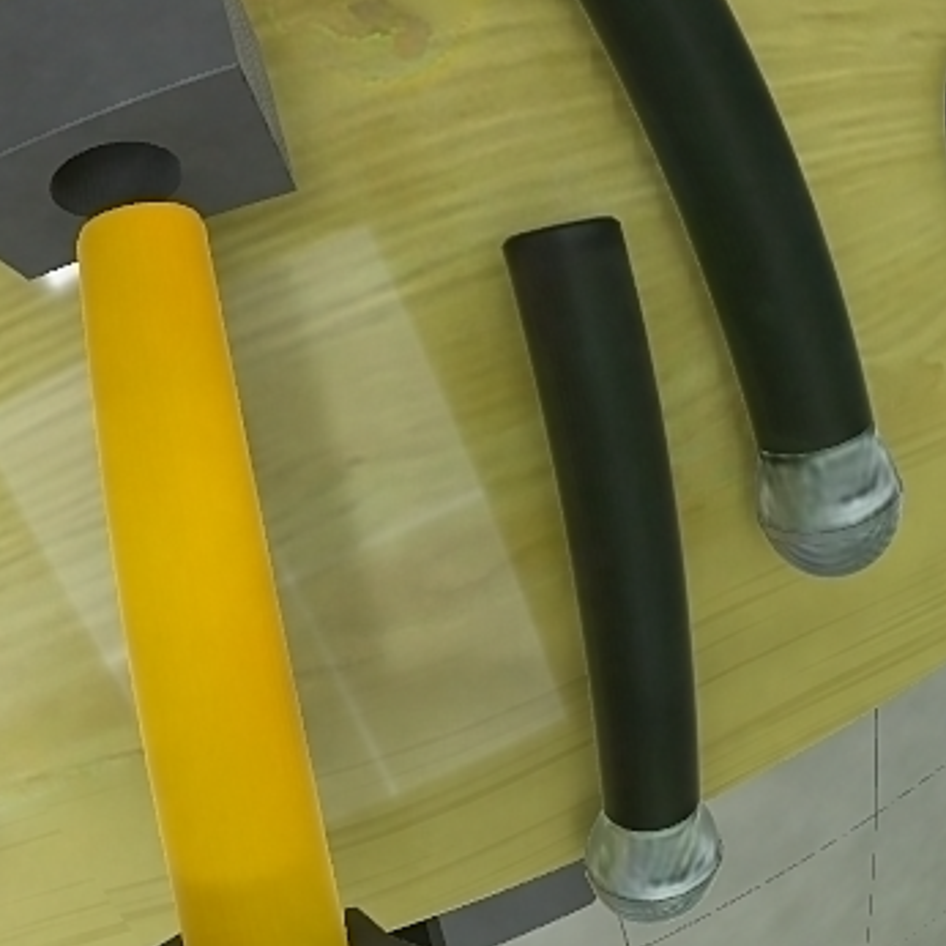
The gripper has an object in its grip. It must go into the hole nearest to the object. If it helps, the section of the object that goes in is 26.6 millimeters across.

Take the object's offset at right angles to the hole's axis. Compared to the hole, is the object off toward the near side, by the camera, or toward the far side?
Toward the near side, 5.5 mm.

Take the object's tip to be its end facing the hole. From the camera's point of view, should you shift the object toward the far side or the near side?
The far side

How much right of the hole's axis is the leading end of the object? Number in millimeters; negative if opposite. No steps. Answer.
3.2

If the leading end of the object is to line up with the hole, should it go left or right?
Left

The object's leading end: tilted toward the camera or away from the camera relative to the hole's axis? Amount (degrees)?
9 deg toward
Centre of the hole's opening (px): [116, 182]
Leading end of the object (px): [139, 224]
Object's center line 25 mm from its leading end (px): [156, 347]
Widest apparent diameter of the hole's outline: 135 px
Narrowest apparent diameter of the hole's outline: 75 px
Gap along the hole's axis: 14.7 mm
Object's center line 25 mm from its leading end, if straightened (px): [157, 340]
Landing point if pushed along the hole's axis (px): [130, 164]
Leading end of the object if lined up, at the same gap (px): [124, 241]
